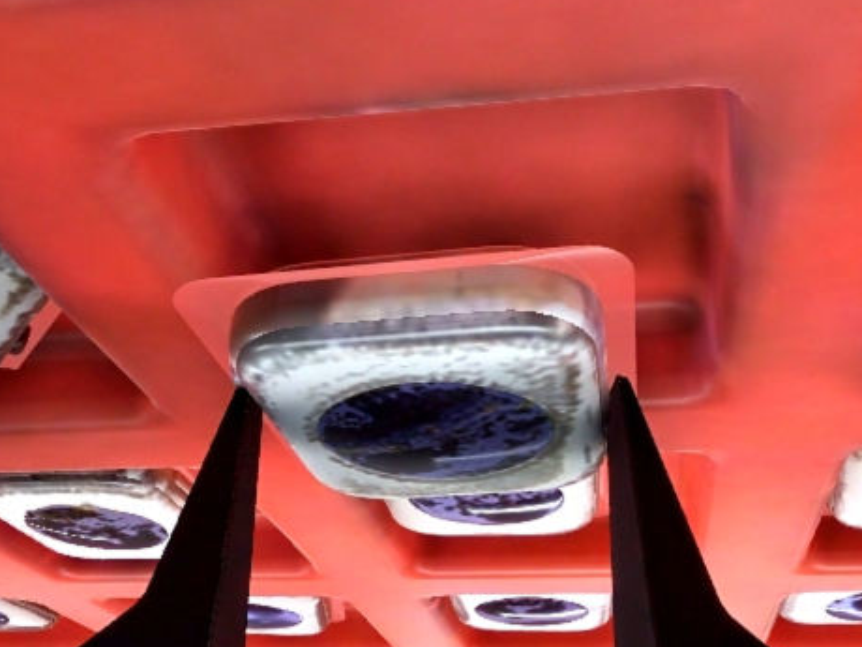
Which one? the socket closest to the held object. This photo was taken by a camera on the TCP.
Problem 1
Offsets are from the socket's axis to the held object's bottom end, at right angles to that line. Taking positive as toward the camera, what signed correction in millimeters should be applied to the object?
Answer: +11 mm
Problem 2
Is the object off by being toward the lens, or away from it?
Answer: Away from the lens, 11 mm.
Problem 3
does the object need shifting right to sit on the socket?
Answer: yes
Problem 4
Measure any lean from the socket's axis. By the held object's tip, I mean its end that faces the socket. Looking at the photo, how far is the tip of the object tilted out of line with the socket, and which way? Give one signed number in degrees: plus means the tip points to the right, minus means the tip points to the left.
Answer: -2°
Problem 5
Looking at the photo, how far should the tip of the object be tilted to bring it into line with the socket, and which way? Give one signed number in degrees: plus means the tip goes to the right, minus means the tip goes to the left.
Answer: 2°
